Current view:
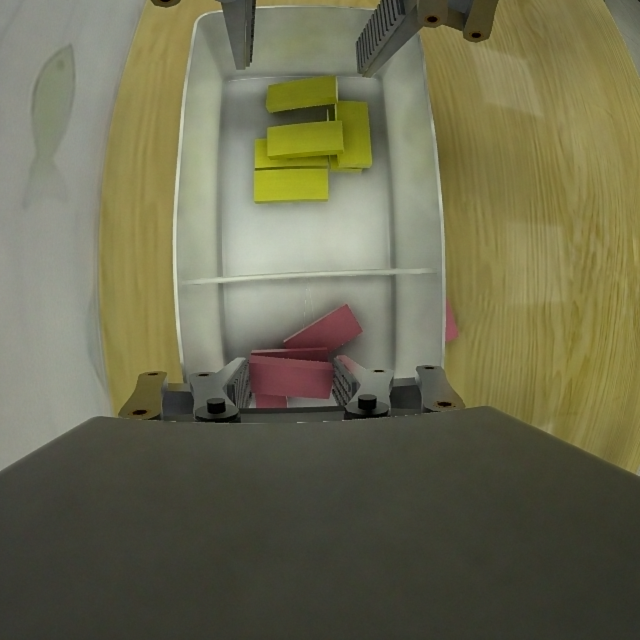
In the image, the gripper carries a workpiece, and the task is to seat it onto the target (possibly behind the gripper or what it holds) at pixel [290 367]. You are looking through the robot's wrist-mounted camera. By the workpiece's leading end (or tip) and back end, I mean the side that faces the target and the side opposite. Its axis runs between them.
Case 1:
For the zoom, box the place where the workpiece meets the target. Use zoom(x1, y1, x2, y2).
zoom(230, 300, 360, 430)
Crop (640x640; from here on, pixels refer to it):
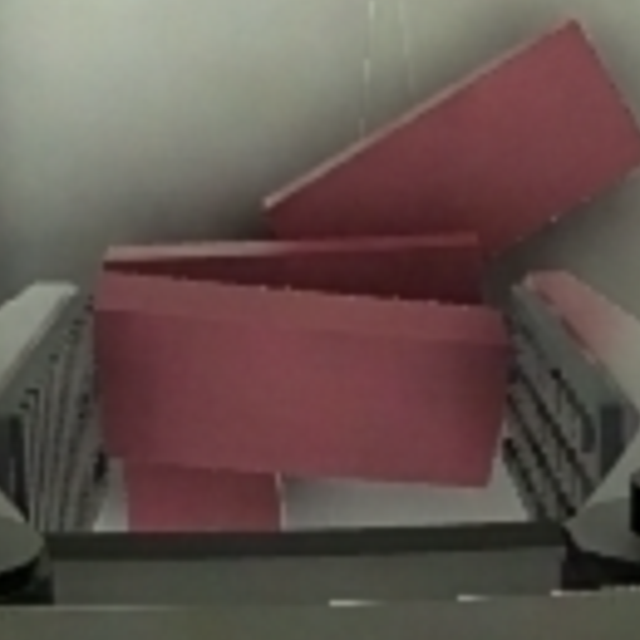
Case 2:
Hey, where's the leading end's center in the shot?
[297, 365]
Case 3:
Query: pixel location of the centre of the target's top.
[295, 333]
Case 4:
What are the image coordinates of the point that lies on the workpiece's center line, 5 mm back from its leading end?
[298, 391]
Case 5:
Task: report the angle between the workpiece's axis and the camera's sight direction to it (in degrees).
35°
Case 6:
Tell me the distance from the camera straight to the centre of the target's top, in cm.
19.3 cm
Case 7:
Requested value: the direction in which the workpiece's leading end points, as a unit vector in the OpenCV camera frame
[-0.09, -0.43, 0.90]
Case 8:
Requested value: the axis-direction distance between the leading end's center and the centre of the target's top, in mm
13.2 mm
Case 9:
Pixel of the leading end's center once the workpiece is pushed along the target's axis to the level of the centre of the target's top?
[299, 333]
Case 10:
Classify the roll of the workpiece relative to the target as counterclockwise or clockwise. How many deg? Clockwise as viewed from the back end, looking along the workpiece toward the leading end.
clockwise, 9°
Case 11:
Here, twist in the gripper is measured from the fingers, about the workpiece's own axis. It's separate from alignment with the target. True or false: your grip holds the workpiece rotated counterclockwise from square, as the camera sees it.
False
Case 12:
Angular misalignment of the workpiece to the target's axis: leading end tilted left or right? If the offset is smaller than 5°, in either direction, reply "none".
none
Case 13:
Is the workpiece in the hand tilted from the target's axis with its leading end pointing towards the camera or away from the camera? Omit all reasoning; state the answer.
towards
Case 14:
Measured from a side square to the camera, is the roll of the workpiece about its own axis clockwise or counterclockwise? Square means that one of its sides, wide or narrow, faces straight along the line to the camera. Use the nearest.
clockwise
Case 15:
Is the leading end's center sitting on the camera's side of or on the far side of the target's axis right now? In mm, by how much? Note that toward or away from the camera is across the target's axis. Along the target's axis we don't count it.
0.0 mm
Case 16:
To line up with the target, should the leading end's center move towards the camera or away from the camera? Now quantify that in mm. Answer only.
0.0 mm
